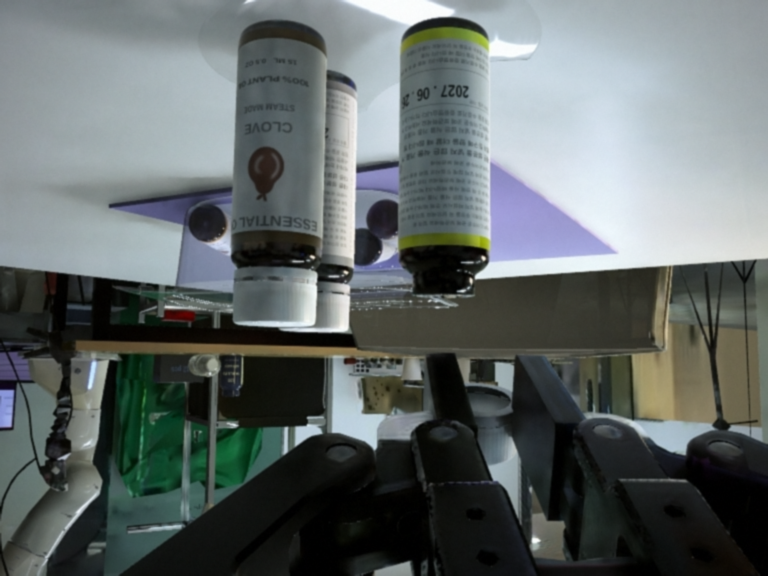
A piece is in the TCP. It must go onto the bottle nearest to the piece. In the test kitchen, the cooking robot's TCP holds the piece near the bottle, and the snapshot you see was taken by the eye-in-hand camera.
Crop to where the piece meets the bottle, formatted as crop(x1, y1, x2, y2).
crop(380, 250, 610, 480)
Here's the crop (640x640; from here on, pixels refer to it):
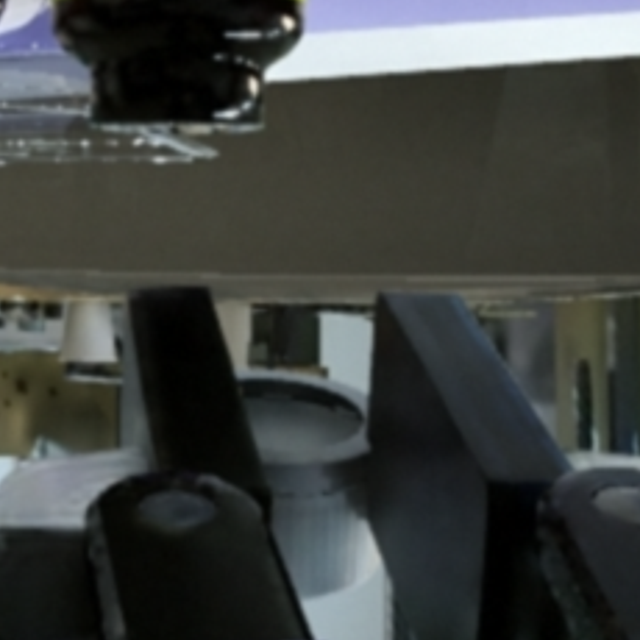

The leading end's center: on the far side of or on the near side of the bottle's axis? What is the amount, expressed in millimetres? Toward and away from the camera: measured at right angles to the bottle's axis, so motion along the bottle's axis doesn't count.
Hard to tell from this view: probably between 0.0 mm and 11.0 mm to the far side. I'd look again from closer, or from another side.

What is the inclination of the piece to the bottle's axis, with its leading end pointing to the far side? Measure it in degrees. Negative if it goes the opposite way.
-20

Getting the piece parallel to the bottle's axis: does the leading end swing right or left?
left

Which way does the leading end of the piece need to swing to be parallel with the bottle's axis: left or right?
left

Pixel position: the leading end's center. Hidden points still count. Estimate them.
[273, 412]

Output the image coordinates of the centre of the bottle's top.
[177, 125]

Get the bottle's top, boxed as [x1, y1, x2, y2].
[90, 116, 264, 134]

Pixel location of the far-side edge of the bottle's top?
[179, 134]

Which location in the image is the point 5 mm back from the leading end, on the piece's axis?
[270, 462]

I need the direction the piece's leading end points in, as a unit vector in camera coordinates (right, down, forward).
[0.01, -0.97, -0.24]

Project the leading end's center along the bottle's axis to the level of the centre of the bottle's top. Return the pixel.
[273, 129]

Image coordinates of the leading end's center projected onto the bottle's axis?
[175, 412]

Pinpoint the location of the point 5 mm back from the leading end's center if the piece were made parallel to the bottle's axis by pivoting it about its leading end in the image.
[273, 467]
